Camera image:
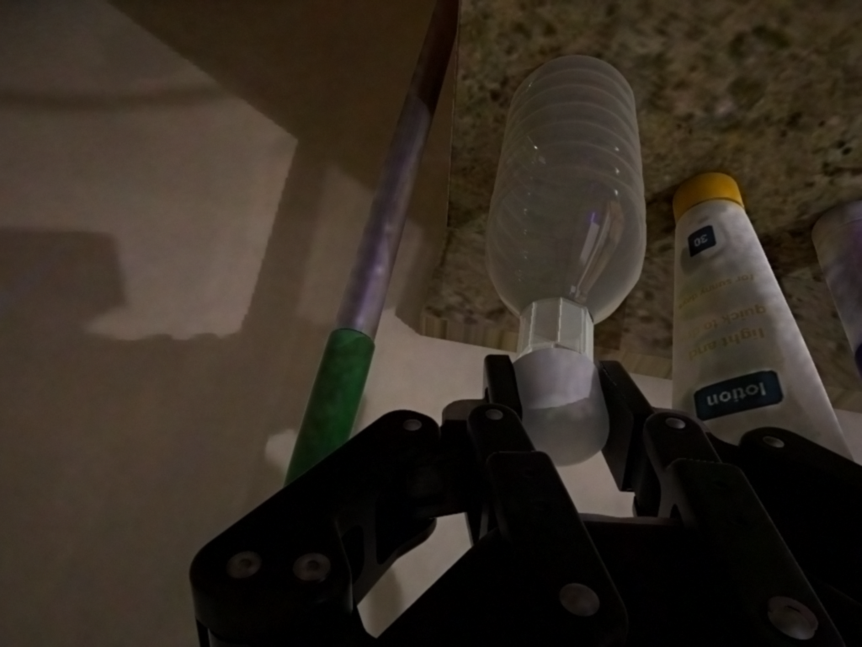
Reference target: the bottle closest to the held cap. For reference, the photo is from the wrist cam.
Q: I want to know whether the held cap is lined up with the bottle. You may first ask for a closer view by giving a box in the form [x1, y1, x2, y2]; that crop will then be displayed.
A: [460, 290, 650, 480]
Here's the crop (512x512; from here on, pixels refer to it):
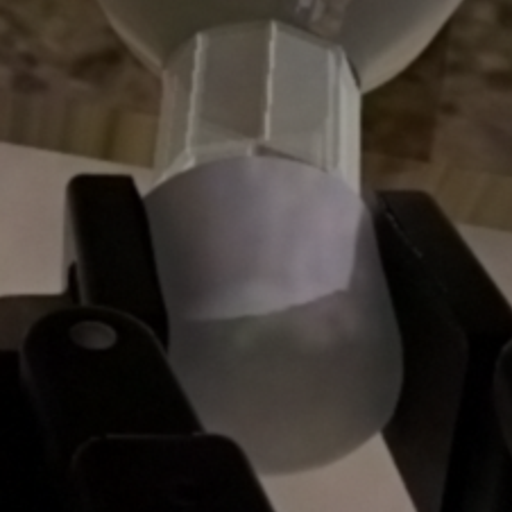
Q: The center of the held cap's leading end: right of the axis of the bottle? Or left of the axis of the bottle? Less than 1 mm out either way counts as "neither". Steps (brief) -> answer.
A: Leading end at (244, 250), bottle at (252, 202)
Gap along the axis ≈ 6.5 mm
Pushed straight on, it lands at (248, 204)
Its miss has a component of 4.6 px left
Scale that way ≈ 8.95 px/mm
Offset = 4.6 / 8.95 = 0.5 mm
Final answer: neither
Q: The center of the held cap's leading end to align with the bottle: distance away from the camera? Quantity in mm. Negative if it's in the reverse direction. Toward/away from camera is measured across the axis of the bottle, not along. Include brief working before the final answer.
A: Leading end at (244, 250), bottle at (252, 202)
Gap along the axis ≈ 6.5 mm
Pushed straight on, it lands at (248, 204)
Its miss has a component of 2.6 px away from the camera
Scale that way ≈ 5.41 px/mm
Offset = 2.6 / 5.41 = 0.5 mm
Final answer: -0.5
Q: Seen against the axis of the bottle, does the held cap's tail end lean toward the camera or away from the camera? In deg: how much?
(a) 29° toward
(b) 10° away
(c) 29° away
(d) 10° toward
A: d
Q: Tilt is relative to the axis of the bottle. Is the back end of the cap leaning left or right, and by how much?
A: Right, 10°
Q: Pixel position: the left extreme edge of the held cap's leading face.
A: (115, 253)
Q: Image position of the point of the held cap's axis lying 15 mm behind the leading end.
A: (262, 351)
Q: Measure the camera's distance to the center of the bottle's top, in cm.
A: 17.6 cm
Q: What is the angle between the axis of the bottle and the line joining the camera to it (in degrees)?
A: 52
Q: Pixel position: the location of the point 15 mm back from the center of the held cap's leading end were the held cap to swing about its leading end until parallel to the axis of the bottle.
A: (236, 365)
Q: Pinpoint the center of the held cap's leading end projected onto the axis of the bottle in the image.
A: (249, 248)
